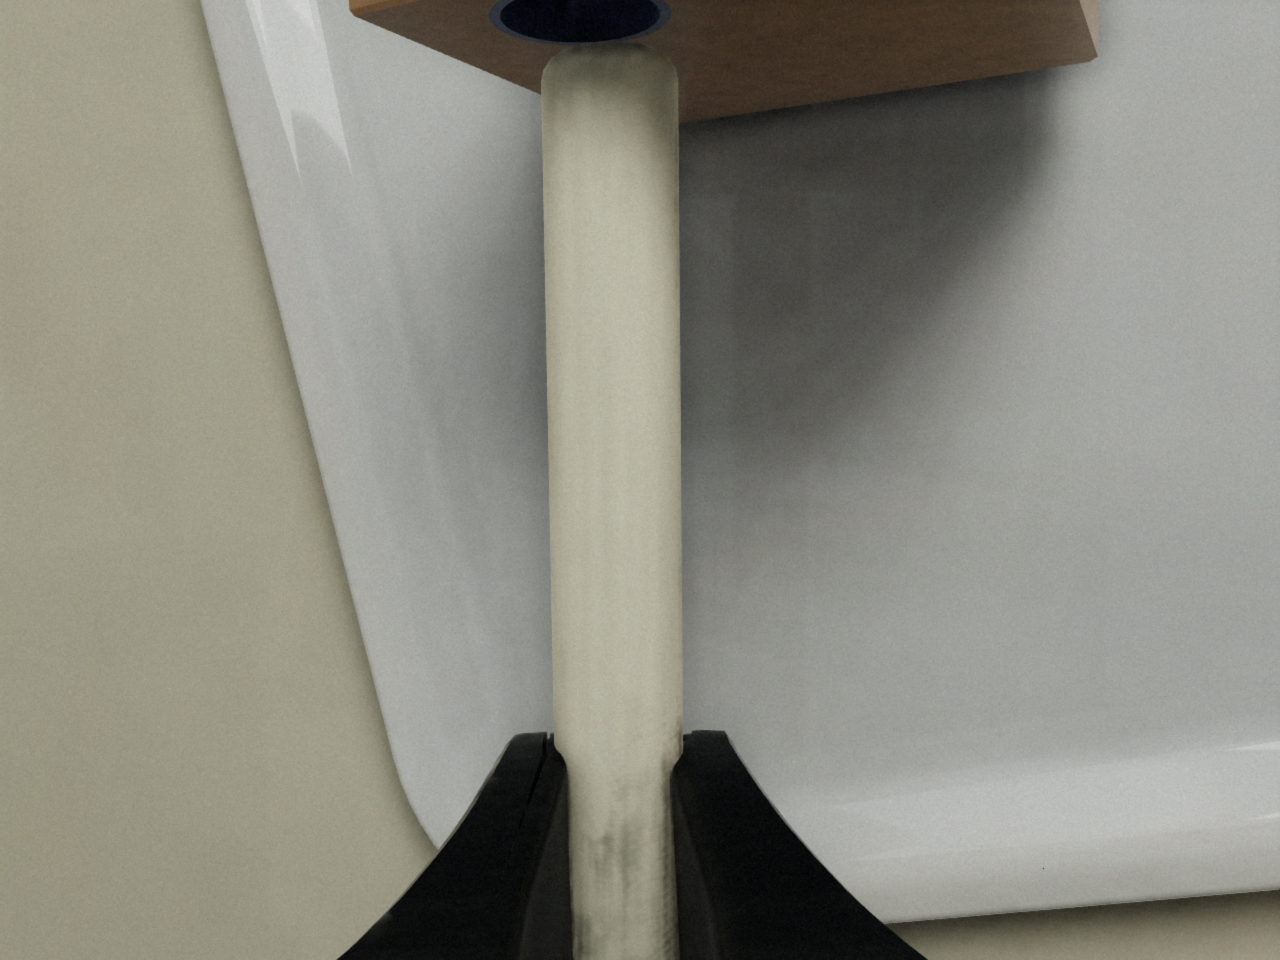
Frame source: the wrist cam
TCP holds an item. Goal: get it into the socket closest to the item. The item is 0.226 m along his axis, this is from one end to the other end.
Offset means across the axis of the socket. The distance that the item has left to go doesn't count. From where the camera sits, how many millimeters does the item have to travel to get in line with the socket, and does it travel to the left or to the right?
2.9 mm, to the left
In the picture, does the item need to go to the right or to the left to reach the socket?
It needs to go to the left.
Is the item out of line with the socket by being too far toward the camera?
No
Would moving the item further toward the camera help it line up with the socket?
Yes
